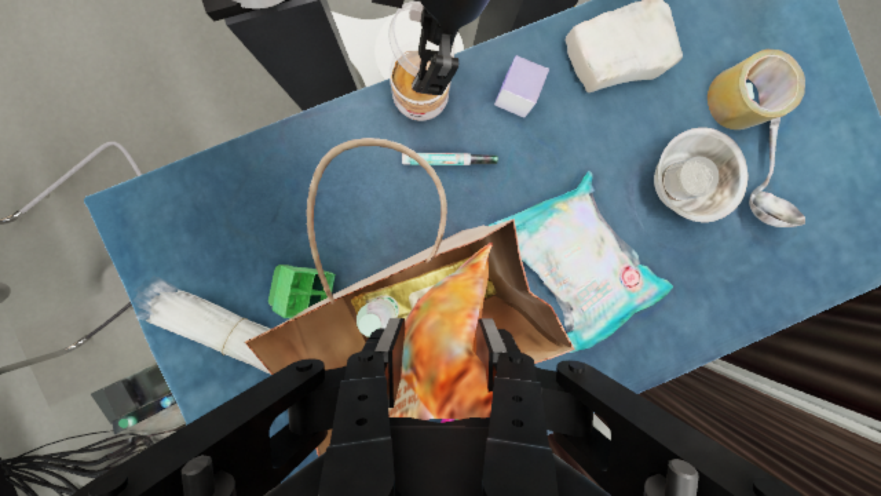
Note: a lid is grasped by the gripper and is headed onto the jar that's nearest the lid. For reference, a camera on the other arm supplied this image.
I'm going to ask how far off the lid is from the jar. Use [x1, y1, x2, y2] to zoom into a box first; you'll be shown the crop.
[320, 0, 490, 170]
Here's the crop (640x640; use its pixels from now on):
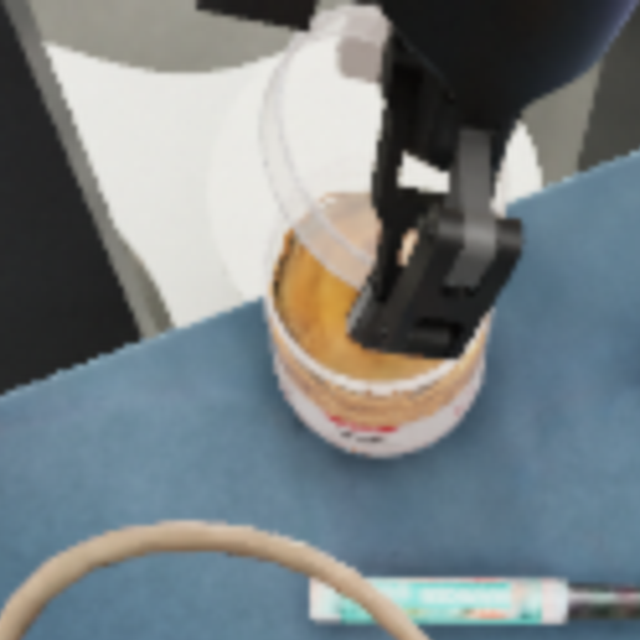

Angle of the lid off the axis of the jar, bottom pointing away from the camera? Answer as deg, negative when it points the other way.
0.5
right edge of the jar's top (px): [495, 271]

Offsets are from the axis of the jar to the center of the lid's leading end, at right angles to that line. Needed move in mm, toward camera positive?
20.6 mm

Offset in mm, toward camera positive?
-20.6 mm
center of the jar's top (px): [378, 270]
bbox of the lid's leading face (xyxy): [258, 33, 487, 302]
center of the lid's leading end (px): [379, 169]
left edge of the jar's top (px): [261, 268]

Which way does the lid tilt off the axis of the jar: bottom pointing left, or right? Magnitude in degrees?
left, 26.6 degrees

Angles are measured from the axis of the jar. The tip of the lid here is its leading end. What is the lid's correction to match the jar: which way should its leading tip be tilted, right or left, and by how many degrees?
Right, 26.6 degrees
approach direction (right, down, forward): [-0.05, 0.00, 1.00]
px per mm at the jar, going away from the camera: 2.9
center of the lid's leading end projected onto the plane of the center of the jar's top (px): [379, 209]
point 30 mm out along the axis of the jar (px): [377, 219]

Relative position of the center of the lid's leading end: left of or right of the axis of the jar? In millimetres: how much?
right, 0.6 mm
